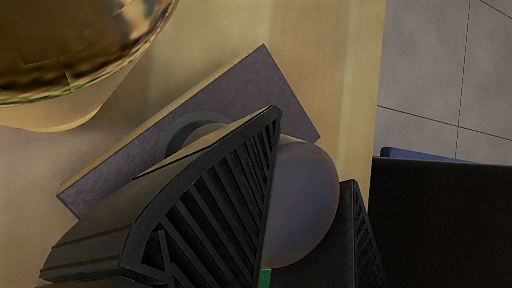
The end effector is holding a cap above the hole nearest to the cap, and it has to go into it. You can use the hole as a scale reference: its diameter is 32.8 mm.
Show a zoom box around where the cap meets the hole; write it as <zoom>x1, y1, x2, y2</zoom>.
<zoom>100, 48, 340, 288</zoom>
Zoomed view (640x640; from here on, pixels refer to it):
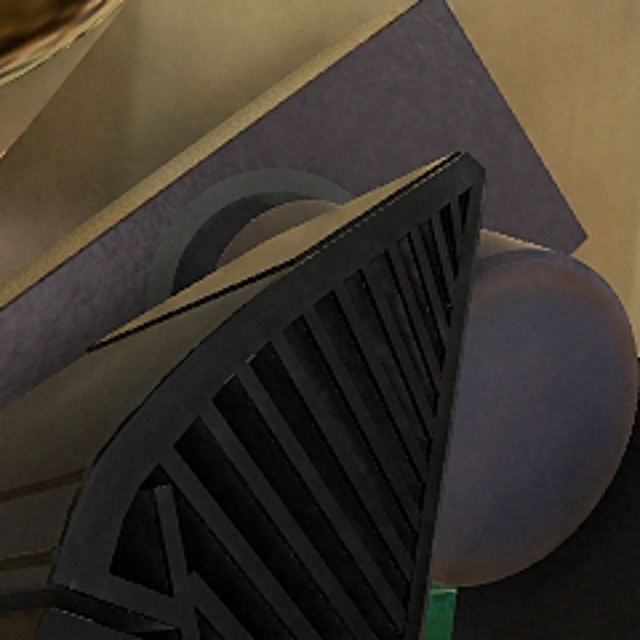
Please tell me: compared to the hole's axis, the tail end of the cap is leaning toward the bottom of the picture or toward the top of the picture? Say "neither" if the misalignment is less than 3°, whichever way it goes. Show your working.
Leading end at (303, 298)
30 mm back along its center line: (425, 376)
If it were straight, that would be at (409, 315)
The difference has a component of 58.6 px toward the bottom of the picture
At about 9.73 px/mm, that's 58.6 / 9.73 = 6.0 mm
Its tail end leans asin(6.0 / 30) = 12° that way, so its leading end points toward the top of the picture
So: Down
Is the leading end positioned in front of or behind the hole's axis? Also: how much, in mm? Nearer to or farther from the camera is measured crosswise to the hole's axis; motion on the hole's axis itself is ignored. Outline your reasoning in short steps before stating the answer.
Leading end at (303, 298), hole at (282, 302)
Gap along the axis ≈ 14.4 mm
Pushed straight in, it lands at (268, 293)
Its miss has a component of 16.0 px toward the viewer
Scale that way ≈ 6.52 px/mm
Offset = 16.0 / 6.52 = 2.5 mm
So: In front, 2.5 mm
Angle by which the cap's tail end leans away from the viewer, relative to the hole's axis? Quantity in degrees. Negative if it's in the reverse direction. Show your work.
Leading end at (303, 298)
30 mm back along its center line: (425, 376)
If it were straight, that would be at (409, 315)
The difference has a component of 29.4 px away from the viewer
At about 8.49 px/mm, that's 29.4 / 8.49 = 3.5 mm
Its tail end leans asin(3.5 / 30) = 7° that way, so its leading end points toward the viewer
So: +7
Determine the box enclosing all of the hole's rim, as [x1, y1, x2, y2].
[171, 191, 381, 413]
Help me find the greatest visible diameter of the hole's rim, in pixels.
222 px
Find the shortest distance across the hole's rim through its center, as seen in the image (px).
210 px
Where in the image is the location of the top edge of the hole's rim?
(302, 193)
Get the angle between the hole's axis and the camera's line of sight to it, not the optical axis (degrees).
20°
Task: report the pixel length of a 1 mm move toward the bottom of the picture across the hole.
6.8
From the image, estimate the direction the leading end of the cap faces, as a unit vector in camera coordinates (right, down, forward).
[-0.52, -0.23, 0.82]
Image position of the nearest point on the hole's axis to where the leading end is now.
(319, 309)
